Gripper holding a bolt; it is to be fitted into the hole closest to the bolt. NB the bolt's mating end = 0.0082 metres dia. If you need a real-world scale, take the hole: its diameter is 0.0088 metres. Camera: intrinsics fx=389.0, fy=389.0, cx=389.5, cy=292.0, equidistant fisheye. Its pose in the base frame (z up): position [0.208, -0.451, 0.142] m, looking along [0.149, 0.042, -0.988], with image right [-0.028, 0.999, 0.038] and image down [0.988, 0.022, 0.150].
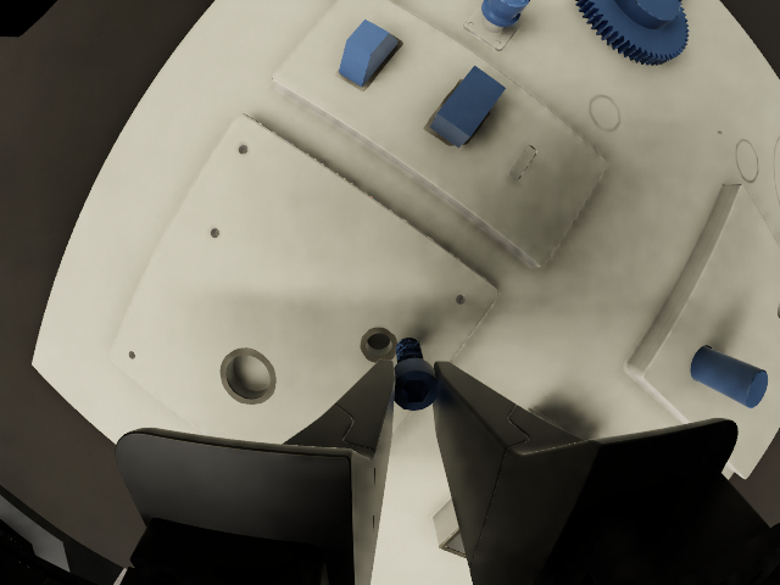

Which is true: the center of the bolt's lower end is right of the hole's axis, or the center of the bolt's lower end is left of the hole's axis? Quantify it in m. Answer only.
Right, 0.0095 m

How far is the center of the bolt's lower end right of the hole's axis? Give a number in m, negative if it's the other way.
+0.0095

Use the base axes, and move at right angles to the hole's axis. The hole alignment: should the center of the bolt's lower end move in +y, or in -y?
-y

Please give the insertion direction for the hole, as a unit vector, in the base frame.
[0.00, 0.00, -1.00]

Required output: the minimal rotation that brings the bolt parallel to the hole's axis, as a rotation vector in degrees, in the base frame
[-1, -8, 0]

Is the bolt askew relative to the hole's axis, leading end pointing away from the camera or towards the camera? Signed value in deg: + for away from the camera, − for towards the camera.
-7

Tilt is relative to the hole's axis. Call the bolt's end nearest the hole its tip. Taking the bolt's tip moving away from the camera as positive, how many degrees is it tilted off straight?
-7°

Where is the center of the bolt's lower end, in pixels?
(408, 347)

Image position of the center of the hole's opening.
(378, 345)

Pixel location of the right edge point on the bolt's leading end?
(420, 346)

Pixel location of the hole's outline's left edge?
(366, 347)

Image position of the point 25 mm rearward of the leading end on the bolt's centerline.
(414, 385)

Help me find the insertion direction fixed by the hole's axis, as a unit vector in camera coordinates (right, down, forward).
[-0.04, -0.15, 0.99]

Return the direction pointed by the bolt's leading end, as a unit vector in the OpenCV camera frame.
[-0.03, -0.28, 0.96]

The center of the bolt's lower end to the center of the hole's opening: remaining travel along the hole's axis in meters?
0.0037 m

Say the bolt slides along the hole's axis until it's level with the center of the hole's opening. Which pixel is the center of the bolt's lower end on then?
(407, 344)
